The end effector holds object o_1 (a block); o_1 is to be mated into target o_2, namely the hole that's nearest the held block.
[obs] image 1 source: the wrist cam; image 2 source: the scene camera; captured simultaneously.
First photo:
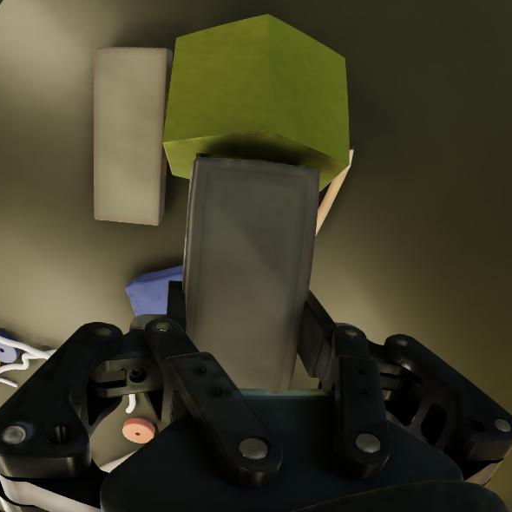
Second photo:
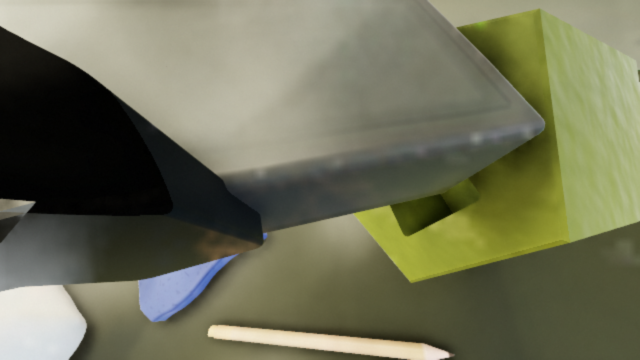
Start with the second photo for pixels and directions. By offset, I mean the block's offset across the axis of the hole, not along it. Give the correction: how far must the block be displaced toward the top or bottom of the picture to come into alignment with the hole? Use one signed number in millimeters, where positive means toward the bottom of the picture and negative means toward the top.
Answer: +20.7 mm

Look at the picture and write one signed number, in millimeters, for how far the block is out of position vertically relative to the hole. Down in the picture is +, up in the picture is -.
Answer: -20.7 mm

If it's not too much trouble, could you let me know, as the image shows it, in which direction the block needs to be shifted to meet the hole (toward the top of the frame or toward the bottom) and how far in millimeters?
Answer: Toward the bottom of the frame, 20.7 mm

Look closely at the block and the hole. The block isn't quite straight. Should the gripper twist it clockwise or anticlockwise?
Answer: anticlockwise

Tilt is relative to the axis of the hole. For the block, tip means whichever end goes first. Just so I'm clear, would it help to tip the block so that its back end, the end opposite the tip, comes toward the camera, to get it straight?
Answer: Yes

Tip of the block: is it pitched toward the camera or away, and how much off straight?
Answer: Toward, 8°

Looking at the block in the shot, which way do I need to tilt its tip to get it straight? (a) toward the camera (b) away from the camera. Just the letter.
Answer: b

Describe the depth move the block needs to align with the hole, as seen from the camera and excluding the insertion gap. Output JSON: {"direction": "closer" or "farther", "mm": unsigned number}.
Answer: {"direction": "farther", "mm": 14.2}

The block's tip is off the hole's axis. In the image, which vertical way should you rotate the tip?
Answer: Down

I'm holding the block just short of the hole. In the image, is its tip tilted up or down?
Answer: Up
